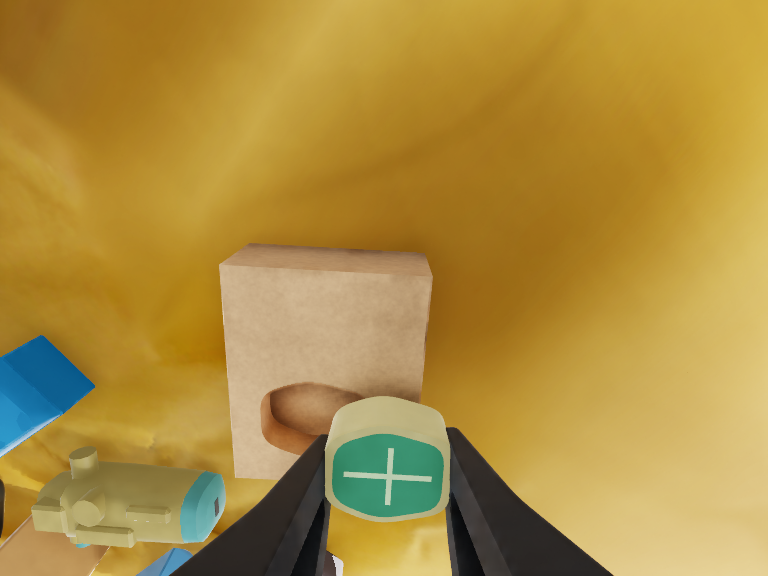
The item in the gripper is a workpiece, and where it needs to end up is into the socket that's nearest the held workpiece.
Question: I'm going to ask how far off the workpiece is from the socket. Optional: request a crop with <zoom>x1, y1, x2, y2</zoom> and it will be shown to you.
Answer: <zoom>250, 106, 720, 576</zoom>
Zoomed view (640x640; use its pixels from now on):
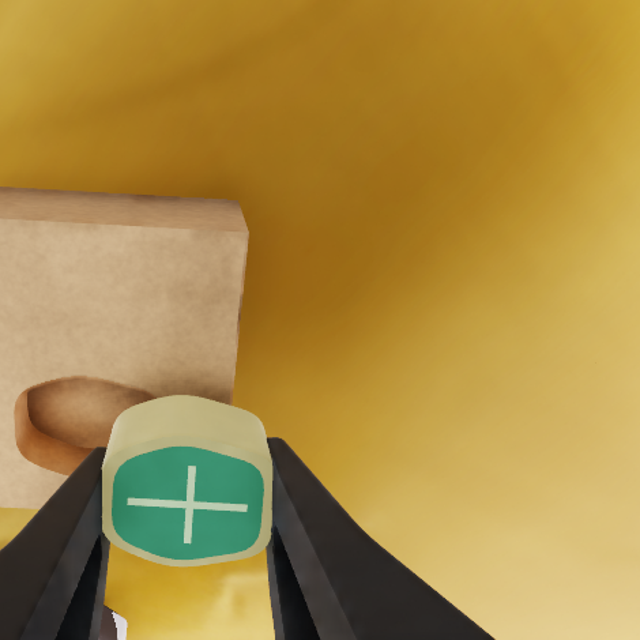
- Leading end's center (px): [187, 454]
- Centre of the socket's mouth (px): [88, 429]
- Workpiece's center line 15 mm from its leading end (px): [187, 500]
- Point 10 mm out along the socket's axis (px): [79, 462]
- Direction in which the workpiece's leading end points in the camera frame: [0.01, -0.15, 0.99]
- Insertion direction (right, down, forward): [0.01, -0.33, 0.95]

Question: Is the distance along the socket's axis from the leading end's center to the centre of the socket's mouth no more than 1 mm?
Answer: No
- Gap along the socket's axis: 7 mm
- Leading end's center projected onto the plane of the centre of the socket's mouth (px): [187, 430]

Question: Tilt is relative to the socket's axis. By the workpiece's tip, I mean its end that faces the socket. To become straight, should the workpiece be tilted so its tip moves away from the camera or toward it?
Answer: It should be tilted so its tip moves toward the camera.
